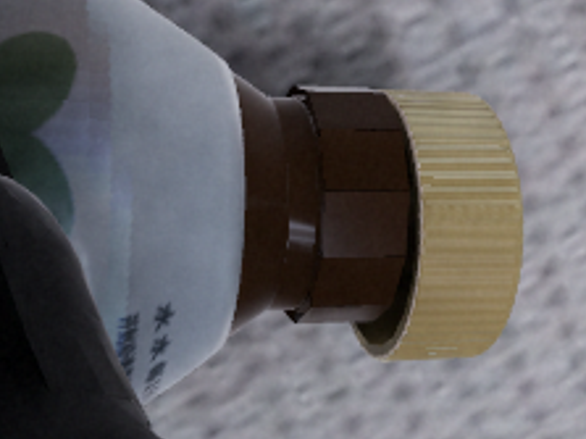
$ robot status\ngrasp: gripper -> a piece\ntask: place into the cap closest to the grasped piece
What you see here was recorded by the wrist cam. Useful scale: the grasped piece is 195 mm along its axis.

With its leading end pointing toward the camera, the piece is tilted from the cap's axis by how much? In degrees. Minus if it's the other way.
1
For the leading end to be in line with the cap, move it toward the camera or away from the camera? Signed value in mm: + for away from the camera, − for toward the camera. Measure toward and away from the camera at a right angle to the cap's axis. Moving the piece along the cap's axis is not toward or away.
2.0
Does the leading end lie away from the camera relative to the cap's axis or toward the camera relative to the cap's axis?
Toward
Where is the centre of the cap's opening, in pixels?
(373, 222)
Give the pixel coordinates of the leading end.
(370, 202)
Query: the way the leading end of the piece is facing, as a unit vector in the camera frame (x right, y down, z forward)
[0.95, 0.04, 0.30]
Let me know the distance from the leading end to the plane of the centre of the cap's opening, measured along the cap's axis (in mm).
1.1 mm
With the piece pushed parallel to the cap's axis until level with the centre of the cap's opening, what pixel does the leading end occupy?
(378, 202)
